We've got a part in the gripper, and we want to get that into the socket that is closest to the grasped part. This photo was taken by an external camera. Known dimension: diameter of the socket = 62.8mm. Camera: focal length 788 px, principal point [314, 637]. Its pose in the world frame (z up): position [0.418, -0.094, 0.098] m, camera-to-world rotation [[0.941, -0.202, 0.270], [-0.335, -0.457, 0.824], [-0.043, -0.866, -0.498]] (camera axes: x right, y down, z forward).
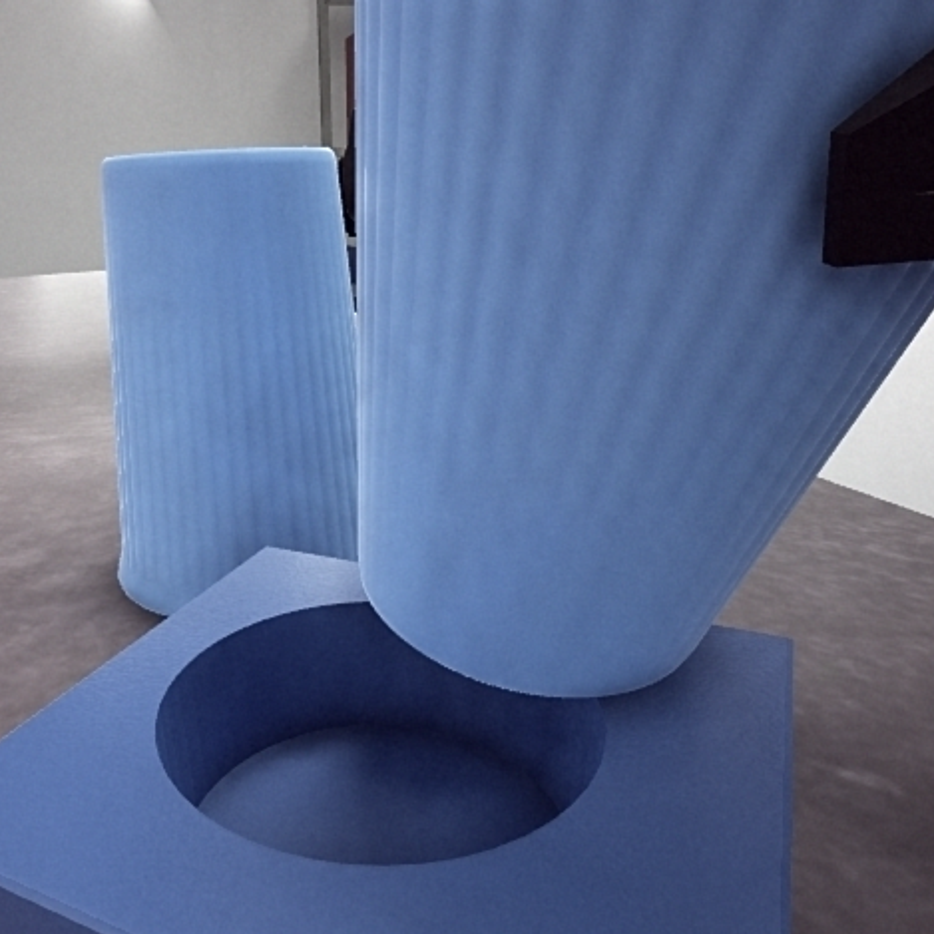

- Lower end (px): [523, 584]
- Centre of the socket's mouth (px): [375, 701]
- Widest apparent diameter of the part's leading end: 344 px
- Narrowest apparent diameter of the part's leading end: 192 px
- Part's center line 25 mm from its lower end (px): [565, 445]
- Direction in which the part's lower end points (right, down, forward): [-0.07, 0.75, 0.65]
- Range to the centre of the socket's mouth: 11.4 cm
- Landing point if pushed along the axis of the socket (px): [519, 618]

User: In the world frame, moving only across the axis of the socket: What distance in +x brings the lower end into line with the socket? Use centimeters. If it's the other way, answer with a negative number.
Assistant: -3.2

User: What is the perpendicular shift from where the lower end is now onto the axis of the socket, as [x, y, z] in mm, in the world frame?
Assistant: [-32.0, -13.0, 0.0]

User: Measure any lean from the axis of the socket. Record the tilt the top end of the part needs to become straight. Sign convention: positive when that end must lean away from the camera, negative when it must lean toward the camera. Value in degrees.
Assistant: 10°

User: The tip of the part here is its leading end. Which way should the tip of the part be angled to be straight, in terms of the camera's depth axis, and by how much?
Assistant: Toward the camera, 10°

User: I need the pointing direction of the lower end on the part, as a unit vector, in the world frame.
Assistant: [-0.04, 0.22, -0.98]

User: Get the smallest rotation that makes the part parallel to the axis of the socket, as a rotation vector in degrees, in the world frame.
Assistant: [-12, -2, 0]

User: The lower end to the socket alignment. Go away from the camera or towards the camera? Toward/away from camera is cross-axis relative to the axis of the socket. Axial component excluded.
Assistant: Towards

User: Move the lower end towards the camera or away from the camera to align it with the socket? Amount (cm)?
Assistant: 2.7 cm towards

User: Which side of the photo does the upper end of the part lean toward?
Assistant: The right.

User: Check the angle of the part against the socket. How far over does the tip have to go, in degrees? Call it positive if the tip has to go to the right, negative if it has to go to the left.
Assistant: +8°
